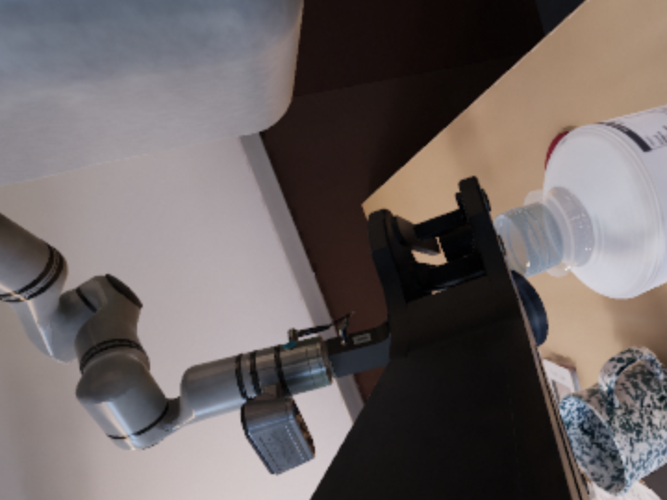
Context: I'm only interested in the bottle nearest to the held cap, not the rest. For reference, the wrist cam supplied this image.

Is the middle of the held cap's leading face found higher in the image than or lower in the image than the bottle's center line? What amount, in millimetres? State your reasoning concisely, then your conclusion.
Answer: Leading end at (518, 307), bottle at (509, 247)
Gap along the axis ≈ 4.4 mm
Pushed straight on, it lands at (528, 303)
Its miss has a component of 59.3 px toward the bottom of the picture
Scale that way ≈ 2.81 px/mm
Offset = 59.3 / 2.81 = 21.1 mm
Answer: Lower, 21.1 mm

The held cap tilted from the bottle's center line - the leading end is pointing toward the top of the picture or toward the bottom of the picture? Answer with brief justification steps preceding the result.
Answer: Leading end at (518, 307)
10 mm back along its center line: (496, 319)
If it were straight, that would be at (494, 317)
The difference has a component of 2.5 px toward the bottom of the picture
At about 2.89 px/mm, that's 2.5 / 2.89 = 0.9 mm
Its back end leans asin(0.9 / 10) = 5° that way, so its leading end points toward the top of the picture
Answer: Up

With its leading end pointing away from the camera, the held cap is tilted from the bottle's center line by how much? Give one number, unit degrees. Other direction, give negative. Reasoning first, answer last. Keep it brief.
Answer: Leading end at (518, 307)
10 mm back along its center line: (496, 319)
If it were straight, that would be at (494, 317)
The difference has a component of 1.5 px nearer to the camera
At about 1.06 px/mm, that's 1.5 / 1.06 = 1.4 mm
Its back end leans asin(1.4 / 10) = 8° that way, so its leading end points further from the camera
Answer: 8
